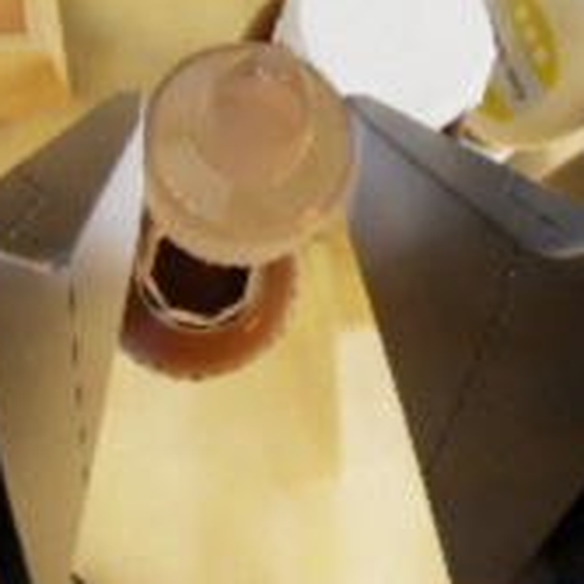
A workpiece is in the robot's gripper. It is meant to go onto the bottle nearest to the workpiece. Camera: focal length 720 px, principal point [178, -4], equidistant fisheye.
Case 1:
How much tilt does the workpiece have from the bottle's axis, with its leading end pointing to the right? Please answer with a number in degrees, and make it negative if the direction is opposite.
-1.3
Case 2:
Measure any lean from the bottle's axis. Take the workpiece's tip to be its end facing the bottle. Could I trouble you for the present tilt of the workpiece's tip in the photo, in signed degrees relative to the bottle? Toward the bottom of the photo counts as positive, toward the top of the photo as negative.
+5.2°
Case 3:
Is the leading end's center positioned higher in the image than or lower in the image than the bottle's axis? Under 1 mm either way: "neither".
higher
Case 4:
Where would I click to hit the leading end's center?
[237, 172]
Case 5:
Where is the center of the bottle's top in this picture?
[204, 263]
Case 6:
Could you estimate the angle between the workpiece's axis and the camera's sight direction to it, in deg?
19.1°
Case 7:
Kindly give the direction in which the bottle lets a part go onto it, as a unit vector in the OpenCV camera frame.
[-0.01, 0.45, 0.89]
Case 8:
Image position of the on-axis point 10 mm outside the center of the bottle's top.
[207, 257]
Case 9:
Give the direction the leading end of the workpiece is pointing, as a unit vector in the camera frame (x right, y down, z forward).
[-0.03, 0.53, 0.85]
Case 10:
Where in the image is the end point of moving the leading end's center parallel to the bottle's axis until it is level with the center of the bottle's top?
[223, 206]
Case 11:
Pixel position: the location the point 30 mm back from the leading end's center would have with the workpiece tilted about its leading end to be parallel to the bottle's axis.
[260, 115]
